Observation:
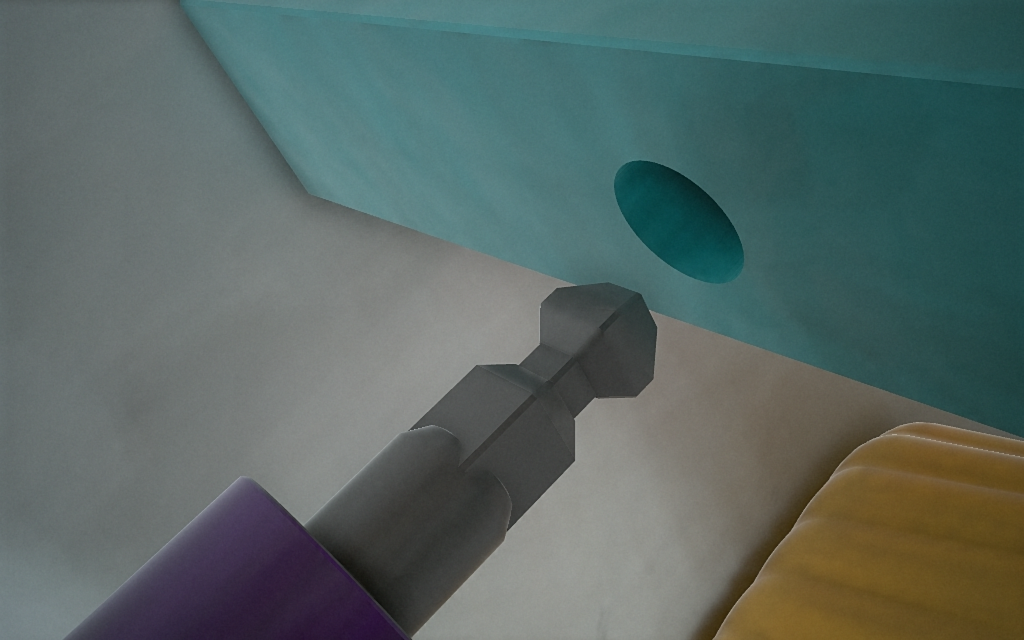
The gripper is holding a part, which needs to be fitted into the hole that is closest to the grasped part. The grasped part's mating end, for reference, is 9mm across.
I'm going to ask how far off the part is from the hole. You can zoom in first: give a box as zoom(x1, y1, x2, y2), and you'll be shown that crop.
zoom(230, 20, 850, 640)
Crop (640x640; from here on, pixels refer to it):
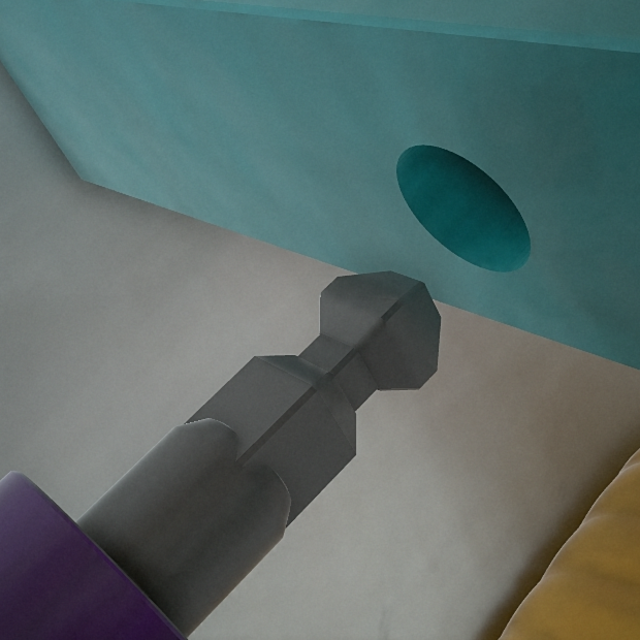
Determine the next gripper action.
Tilt the part's back end 2 deg to the right, pivoting on its leading end. Move the part 2 mm to the left. Then guide it straight in.
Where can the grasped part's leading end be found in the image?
[417, 292]
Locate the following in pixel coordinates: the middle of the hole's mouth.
[461, 210]
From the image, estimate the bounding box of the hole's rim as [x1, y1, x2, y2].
[396, 145, 530, 272]
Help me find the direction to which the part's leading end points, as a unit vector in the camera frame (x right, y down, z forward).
[0.69, -0.66, 0.31]
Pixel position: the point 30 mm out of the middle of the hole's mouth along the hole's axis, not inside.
[134, 559]
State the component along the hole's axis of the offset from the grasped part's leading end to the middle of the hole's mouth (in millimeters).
6
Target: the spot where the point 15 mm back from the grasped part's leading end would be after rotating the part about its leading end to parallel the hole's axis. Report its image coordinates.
[259, 465]
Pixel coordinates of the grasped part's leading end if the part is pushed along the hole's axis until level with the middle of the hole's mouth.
[477, 227]
